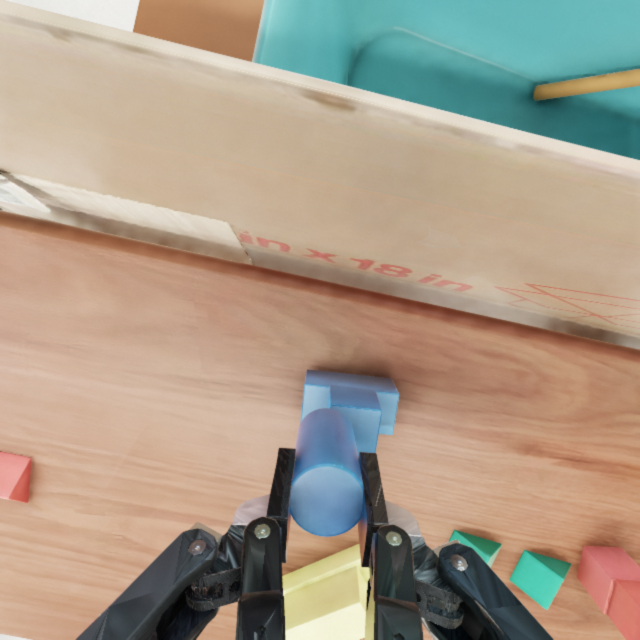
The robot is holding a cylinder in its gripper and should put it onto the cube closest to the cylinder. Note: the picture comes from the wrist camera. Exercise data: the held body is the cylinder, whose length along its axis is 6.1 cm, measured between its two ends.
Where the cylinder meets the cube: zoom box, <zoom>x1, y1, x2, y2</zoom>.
<zoom>220, 340, 420, 540</zoom>
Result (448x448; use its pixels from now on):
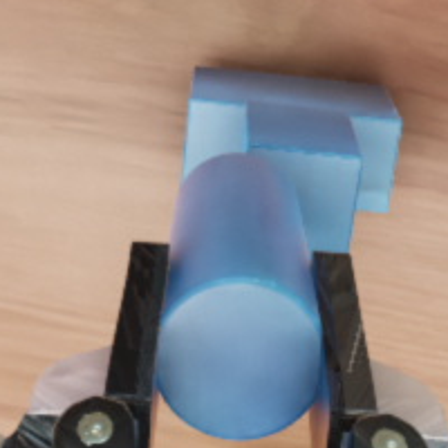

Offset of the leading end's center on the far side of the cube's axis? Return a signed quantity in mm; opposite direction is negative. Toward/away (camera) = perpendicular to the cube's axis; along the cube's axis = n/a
-3

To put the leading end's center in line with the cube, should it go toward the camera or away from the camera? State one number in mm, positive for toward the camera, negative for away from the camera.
-3

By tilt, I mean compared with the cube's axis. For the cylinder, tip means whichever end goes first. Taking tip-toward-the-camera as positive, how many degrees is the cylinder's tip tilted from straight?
-5 degrees

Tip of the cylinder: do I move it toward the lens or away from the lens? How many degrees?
Toward the lens, 5°

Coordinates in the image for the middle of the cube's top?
[297, 206]

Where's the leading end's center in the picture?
[236, 211]

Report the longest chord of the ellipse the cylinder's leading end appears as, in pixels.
124

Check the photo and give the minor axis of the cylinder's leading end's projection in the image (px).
118

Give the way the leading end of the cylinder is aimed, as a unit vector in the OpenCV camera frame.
[0.01, -0.11, 0.99]

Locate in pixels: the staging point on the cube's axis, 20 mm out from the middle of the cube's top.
[304, 251]

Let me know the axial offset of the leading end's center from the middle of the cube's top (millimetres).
5

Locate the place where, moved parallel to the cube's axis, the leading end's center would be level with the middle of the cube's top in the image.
[236, 200]

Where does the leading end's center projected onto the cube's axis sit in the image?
[299, 217]
